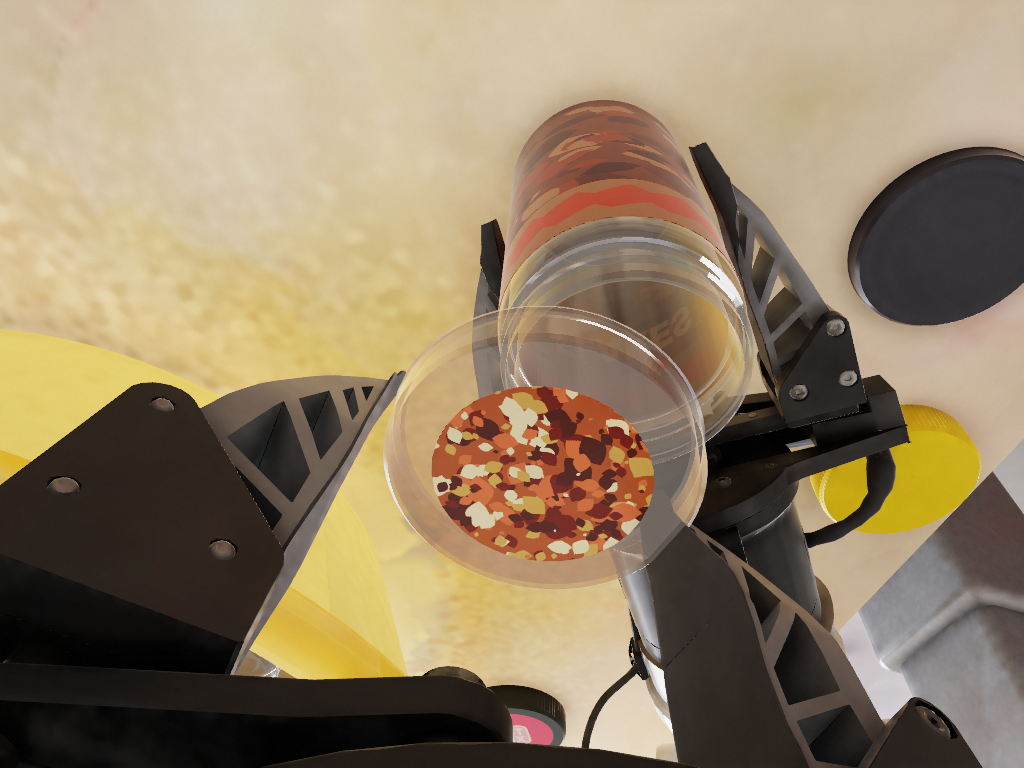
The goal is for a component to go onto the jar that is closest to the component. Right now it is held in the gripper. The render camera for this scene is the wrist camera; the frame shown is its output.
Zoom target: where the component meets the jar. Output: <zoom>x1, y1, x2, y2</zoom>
<zoom>190, 60, 820, 690</zoom>
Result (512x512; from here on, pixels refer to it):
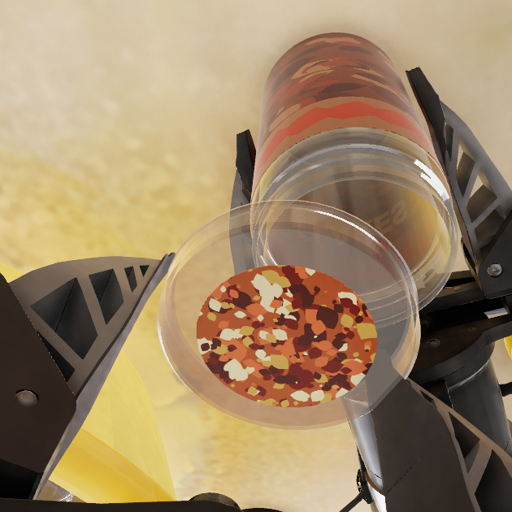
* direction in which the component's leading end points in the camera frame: [0.11, -0.52, 0.85]
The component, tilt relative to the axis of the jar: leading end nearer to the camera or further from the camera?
further
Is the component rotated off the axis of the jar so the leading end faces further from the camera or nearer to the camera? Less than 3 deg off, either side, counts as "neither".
further
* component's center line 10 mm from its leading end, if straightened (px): (288, 339)
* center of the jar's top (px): (355, 261)
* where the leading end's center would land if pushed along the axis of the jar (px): (288, 262)
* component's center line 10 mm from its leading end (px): (285, 336)
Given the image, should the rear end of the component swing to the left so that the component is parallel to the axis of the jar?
no
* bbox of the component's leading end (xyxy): [165, 197, 418, 403]
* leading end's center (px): (288, 312)
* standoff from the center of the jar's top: 21.9 mm
